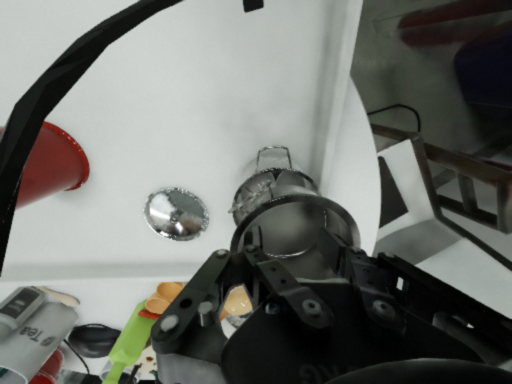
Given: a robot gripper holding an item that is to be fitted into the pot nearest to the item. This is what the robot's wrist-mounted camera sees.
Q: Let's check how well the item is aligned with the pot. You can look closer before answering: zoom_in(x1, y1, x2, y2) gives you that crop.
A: zoom_in(210, 140, 380, 310)
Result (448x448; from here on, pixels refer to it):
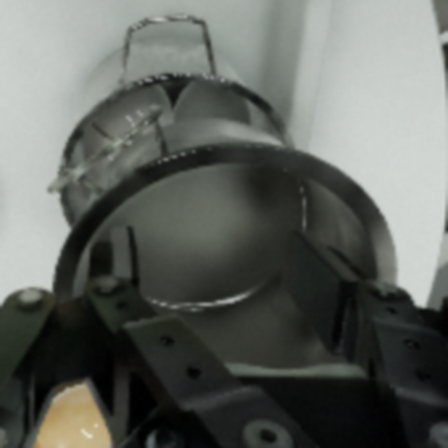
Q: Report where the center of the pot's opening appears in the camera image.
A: [178, 188]
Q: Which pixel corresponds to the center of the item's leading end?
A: [198, 221]
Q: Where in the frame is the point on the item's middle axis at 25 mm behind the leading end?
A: [211, 261]
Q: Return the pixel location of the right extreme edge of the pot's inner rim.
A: [290, 160]
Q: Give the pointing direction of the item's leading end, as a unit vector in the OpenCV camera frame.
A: [-0.02, -0.37, 0.93]
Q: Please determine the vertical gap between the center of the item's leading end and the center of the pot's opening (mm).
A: 13.9
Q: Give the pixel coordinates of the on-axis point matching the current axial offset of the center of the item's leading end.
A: [183, 208]
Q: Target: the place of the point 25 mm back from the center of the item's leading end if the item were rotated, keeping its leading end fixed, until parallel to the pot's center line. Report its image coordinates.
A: [211, 266]
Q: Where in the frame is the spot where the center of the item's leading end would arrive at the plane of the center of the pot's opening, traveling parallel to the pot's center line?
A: [192, 200]
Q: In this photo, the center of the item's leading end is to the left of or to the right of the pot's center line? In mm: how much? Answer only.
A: 4.4 mm right
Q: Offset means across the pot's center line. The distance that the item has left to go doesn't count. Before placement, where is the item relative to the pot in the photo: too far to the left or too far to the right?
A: It's too far to the right.
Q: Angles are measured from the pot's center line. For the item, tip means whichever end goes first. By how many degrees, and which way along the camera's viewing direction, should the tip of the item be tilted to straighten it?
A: 4° toward the camera
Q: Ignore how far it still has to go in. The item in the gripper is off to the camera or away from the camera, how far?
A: Away from the camera, 7.4 mm.
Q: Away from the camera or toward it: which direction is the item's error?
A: Away from the camera.
